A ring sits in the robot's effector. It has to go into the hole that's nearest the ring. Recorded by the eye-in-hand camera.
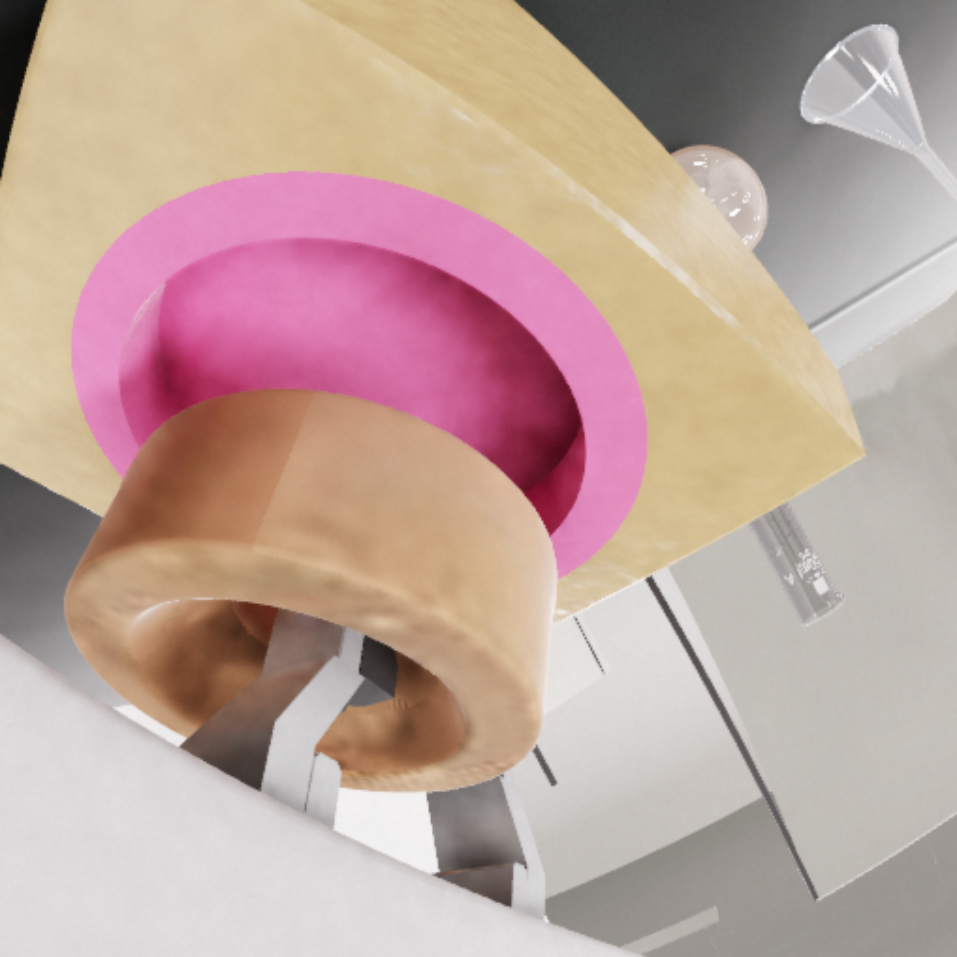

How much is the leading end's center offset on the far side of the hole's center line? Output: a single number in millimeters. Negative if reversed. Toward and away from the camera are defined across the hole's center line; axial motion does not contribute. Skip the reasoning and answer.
13.8
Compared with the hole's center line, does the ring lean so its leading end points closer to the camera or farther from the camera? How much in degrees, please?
3° farther
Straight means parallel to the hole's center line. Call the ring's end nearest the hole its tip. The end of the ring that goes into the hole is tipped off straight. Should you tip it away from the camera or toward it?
toward
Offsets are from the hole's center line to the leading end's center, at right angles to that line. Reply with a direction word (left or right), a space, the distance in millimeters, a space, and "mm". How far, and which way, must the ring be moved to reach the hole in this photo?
left 4.9 mm
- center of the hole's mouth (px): [339, 450]
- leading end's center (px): [334, 558]
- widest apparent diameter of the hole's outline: 480 px
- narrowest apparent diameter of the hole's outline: 330 px
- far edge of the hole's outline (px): [305, 570]
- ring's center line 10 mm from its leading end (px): [321, 603]
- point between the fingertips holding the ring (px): [408, 656]
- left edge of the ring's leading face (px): [132, 492]
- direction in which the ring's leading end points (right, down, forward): [0.17, -0.76, 0.63]
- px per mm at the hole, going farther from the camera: 3.7
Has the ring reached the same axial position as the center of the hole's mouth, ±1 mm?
no
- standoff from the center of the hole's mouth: 12.9 mm
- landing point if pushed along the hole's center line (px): [350, 503]
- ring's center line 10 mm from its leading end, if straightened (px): [321, 604]
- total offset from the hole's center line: 14.7 mm
